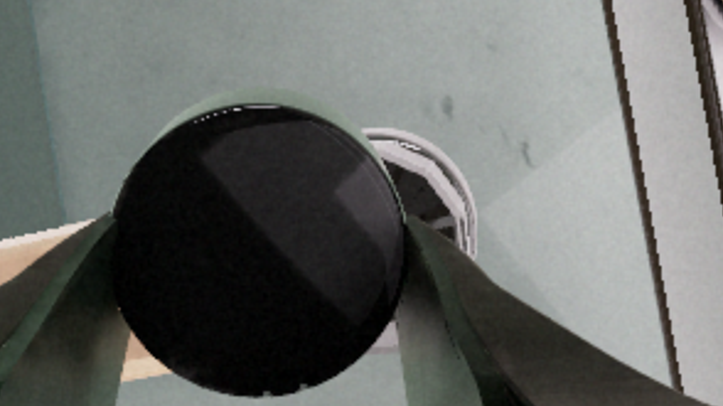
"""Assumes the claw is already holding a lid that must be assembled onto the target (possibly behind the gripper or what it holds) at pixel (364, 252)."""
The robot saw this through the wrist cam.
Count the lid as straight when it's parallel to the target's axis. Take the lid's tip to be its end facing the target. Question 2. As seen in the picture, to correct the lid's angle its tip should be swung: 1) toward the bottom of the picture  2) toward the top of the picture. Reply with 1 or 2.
1
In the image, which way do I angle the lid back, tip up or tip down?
Tip down
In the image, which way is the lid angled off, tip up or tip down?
Tip up
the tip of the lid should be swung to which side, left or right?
right
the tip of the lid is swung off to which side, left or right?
left
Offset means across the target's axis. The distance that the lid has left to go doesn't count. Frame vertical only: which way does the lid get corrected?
Toward the bottom
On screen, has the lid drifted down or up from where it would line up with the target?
Up
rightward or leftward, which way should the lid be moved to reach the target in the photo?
rightward
